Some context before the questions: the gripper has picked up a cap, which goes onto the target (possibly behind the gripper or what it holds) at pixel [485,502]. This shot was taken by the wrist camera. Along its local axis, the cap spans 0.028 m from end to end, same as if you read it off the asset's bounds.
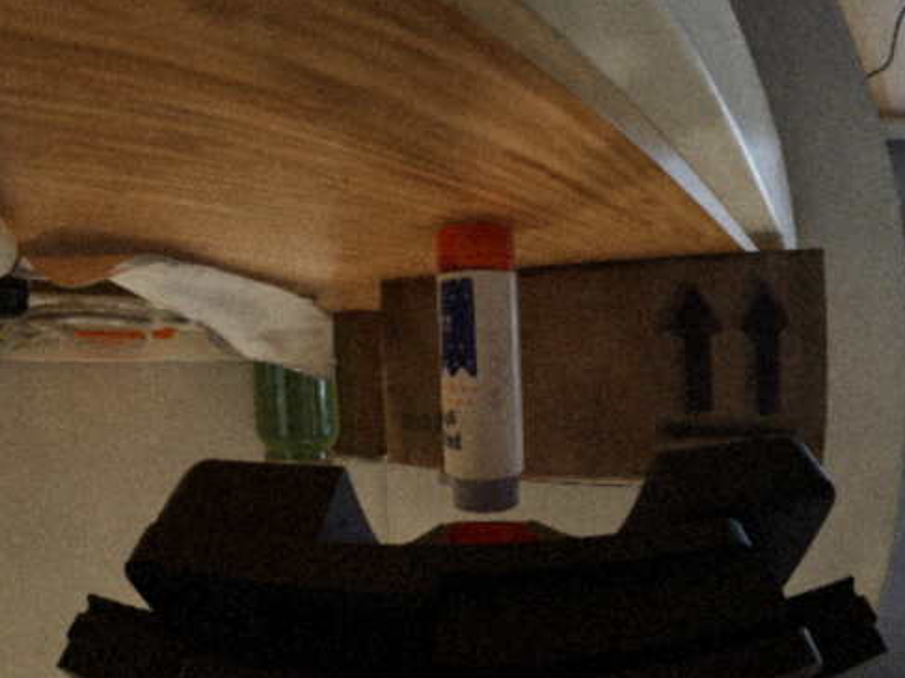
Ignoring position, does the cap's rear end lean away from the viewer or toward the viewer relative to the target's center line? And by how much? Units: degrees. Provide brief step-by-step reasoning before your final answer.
Leading end at (487, 522)
10 mm back along its center line: (487, 551)
If it were straight, that would be at (487, 549)
The difference has a component of 3.9 px toward the viewer
At about 1.19 px/mm, that's 3.9 / 1.19 = 3.3 mm
Its rear end leans asin(3.3 / 10) = 19° that way, so its leading end points away from the viewer
Final answer: toward, 19 degrees

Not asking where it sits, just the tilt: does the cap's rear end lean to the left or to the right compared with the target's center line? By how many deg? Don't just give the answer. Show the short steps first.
Leading end at (487, 522)
10 mm back along its center line: (487, 551)
If it were straight, that would be at (487, 549)
The difference has a component of 0.0 px to the left
At about 3.0 px/mm, that's 0.0 / 3.0 = 0.0 mm
Its rear end leans asin(0.0 / 10) = 0° that way
Final answer: 0 degrees

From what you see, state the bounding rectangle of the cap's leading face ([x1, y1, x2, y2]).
[446, 520, 527, 523]

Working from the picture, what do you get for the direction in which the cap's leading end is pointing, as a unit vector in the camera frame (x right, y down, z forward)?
[0.00, -0.92, 0.39]

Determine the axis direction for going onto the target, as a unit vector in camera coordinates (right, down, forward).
[-0.02, -1.00, 0.06]

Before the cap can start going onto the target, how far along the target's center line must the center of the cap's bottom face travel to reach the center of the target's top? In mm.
7.3 mm

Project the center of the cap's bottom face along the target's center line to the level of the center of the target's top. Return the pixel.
(487, 502)

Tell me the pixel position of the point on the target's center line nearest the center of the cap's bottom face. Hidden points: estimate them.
(485, 522)
